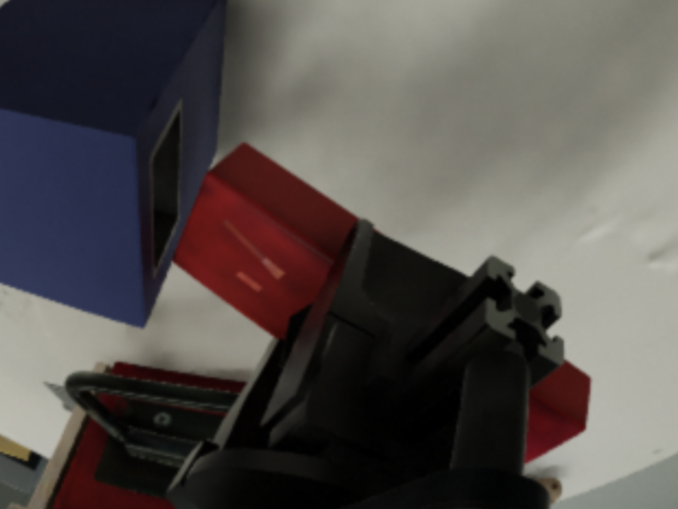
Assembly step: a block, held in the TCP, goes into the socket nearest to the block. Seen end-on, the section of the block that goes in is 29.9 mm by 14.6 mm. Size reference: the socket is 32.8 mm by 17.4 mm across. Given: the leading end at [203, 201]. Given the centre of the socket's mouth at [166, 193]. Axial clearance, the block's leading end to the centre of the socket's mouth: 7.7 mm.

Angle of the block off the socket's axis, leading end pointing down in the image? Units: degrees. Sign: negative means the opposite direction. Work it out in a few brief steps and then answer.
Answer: Leading end at [203, 201]
50 mm back along its center line: [396, 339]
If it were straight, that would be at [432, 249]
The difference has a component of 94.1 px down in the image
At about 4.81 px/mm, that's 94.1 / 4.81 = 19.6 mm
Its tail end leans asin(19.6 / 50) = 23° that way, so its leading end points up in the image
So: -23
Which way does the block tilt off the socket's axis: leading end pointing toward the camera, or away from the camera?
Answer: Away
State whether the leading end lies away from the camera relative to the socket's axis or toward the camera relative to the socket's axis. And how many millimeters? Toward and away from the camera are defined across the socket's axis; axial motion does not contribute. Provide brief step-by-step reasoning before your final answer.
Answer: Leading end at [203, 201], socket at [166, 193]
Gap along the axis ≈ 7.7 mm
Pushed straight in, it lands at [169, 194]
Its miss has a component of 2.7 px away from the camera
Scale that way ≈ 1.02 px/mm
Offset = 2.7 / 1.02 = 2.6 mm
So: Away, 2.6 mm
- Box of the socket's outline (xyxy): [152, 107, 180, 271]
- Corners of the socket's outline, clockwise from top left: [180, 107], [177, 217], [154, 271], [152, 161]
